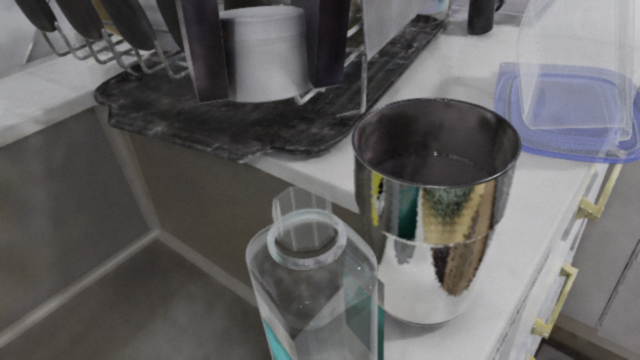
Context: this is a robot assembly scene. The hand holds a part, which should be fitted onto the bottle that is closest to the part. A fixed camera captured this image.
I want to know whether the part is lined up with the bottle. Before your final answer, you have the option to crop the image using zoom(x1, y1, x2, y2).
zoom(110, 0, 450, 340)
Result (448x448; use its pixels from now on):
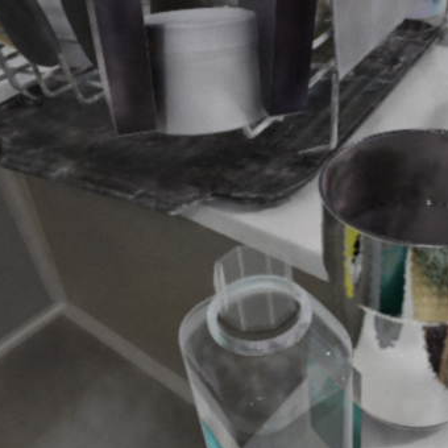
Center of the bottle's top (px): [252, 267]
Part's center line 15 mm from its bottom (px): [196, 37]
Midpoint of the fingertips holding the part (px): [205, 101]
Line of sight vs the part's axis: 75°
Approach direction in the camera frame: [0.08, 0.79, 0.61]
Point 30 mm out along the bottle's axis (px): [235, 146]
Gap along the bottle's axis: 32.7 mm
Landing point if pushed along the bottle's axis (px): [228, 248]
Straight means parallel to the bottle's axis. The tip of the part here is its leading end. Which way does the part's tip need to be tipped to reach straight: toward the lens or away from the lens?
Away from the lens, by 10°.
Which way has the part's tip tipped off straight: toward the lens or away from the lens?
Toward the lens, by 10°.
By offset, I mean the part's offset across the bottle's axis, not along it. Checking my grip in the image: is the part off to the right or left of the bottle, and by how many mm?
Left, 4.7 mm
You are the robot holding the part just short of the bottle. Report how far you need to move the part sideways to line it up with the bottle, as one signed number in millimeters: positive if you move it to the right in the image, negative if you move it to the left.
+4.7 mm
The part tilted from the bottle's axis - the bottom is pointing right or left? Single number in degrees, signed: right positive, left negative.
-3
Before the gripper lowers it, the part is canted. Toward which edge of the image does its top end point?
Right
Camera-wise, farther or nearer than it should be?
Farther
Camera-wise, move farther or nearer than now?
Nearer
